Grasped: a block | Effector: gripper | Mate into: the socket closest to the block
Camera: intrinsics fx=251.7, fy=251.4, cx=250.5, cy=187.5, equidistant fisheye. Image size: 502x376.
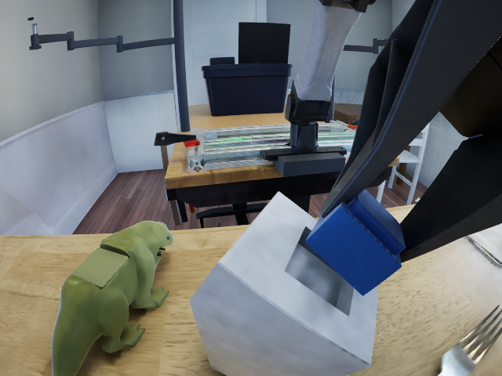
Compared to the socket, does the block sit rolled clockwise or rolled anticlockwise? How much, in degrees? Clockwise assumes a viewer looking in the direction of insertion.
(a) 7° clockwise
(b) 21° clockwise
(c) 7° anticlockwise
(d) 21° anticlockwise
a
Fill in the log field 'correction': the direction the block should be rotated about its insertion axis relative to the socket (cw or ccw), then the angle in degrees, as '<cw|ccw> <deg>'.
ccw 7
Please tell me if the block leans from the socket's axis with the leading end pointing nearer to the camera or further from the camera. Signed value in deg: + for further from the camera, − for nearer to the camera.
-6
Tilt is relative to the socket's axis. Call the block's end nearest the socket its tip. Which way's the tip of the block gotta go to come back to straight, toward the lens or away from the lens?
Away
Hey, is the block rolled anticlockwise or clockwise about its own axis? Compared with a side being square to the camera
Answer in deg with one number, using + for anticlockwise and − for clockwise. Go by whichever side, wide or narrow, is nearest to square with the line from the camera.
15
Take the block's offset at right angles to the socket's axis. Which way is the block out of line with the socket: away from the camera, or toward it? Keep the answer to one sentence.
It is out of line away from the camera.
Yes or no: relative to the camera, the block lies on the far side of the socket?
Yes
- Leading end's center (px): (340, 251)
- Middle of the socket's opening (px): (326, 268)
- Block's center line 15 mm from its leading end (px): (366, 228)
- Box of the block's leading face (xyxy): [304, 214, 367, 296]
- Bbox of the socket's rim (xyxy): [284, 226, 356, 316]
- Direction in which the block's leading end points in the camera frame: [-0.54, 0.71, 0.46]
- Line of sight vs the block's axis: 66°
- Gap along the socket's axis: 7.5 mm
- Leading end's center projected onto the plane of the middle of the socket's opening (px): (329, 261)
